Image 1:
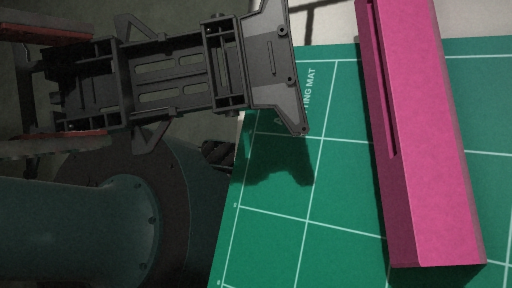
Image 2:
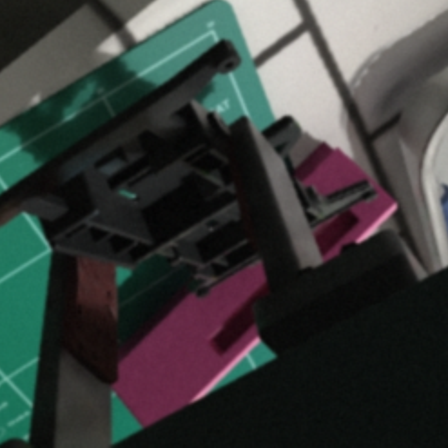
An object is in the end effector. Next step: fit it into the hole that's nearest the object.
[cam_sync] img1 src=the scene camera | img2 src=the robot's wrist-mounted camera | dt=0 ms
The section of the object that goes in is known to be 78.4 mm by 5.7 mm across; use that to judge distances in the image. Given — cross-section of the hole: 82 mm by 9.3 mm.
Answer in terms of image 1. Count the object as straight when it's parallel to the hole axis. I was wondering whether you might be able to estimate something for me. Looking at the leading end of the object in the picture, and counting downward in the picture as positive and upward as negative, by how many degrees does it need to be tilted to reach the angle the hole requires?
+8°
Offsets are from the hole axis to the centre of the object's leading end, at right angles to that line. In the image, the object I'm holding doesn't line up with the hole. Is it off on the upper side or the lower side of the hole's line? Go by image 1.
upper
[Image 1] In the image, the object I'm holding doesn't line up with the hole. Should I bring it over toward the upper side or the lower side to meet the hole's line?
lower
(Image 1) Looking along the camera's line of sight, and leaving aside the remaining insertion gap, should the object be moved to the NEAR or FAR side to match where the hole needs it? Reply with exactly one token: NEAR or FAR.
NEAR
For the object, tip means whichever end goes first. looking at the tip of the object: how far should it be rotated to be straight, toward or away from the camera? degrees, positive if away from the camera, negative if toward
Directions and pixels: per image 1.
+8°
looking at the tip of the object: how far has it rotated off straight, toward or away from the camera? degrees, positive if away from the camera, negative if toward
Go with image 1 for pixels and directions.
-8°
